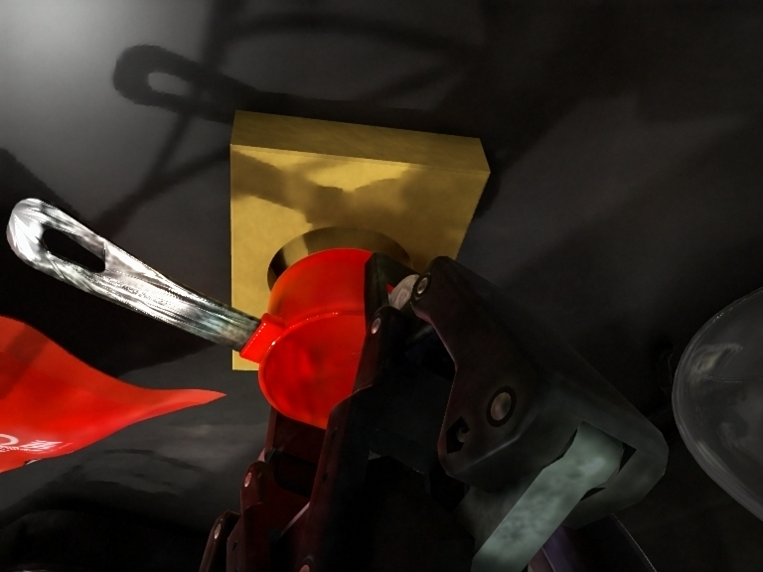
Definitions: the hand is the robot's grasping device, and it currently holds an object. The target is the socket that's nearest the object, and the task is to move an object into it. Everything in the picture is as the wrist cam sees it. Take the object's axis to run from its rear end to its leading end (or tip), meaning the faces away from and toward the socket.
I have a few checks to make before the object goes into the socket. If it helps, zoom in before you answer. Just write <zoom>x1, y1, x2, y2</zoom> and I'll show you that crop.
<zoom>150, 180, 410, 440</zoom>
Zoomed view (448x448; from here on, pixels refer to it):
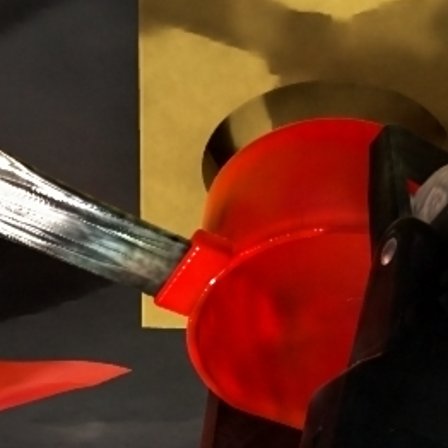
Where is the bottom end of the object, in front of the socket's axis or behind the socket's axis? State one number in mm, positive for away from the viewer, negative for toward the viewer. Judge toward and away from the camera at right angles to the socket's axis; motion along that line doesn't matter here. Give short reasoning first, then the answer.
Leading end at [332, 214], socket at [329, 172]
Gap along the axis ≈ 11.2 mm
Pushed straight in, it lands at [330, 173]
Its miss has a component of 0.5 px away from the viewer
Scale that way ≈ 3.18 px/mm
Offset = 0.5 / 3.18 = 0.2 mm
Answer: 0.2
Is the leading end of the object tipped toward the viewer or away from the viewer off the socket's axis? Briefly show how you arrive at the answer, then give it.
Leading end at [332, 214]
30 mm back along its center line: [337, 322]
If it were straight, that would be at [338, 340]
The difference has a component of 15.9 px toward the viewer
At about 3.03 px/mm, that's 15.9 / 3.03 = 5.2 mm
Its rear end leans asin(5.2 / 30) = 10° that way, so its leading end points away from the viewer
Answer: Away
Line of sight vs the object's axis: 40°
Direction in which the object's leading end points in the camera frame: [-0.09, -0.62, 0.78]
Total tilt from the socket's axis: 10°
